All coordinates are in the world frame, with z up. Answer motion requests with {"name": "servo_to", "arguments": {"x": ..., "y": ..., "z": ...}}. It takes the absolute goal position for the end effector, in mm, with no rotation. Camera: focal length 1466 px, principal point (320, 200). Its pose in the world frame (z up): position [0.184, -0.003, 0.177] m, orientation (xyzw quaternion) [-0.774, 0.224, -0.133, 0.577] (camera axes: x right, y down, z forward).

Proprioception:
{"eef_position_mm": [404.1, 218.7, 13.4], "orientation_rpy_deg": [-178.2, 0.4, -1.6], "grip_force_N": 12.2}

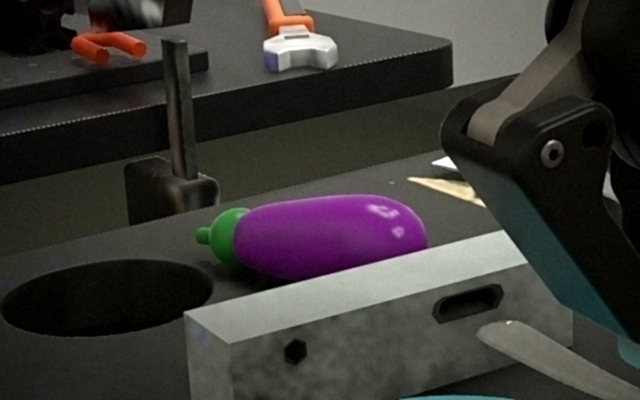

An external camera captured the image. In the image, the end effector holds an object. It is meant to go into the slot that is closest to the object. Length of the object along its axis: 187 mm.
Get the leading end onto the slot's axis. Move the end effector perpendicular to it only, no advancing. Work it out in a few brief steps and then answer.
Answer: Now at [404.1, 218.7, 13.4]
Move by [-0.1, 0.0, 3.3]
x: 404.1 - 0.1 = 404.0
y: 218.7 + 0.0 = 218.7
z: 13.4 + 3.3 = 16.7
So: {"name": "servo_to", "arguments": {"x": 404.0, "y": 218.7, "z": 16.7}}

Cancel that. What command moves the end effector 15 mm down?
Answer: {"name": "servo_to", "arguments": {"x": 404.1, "y": 218.7, "z": -1.6}}
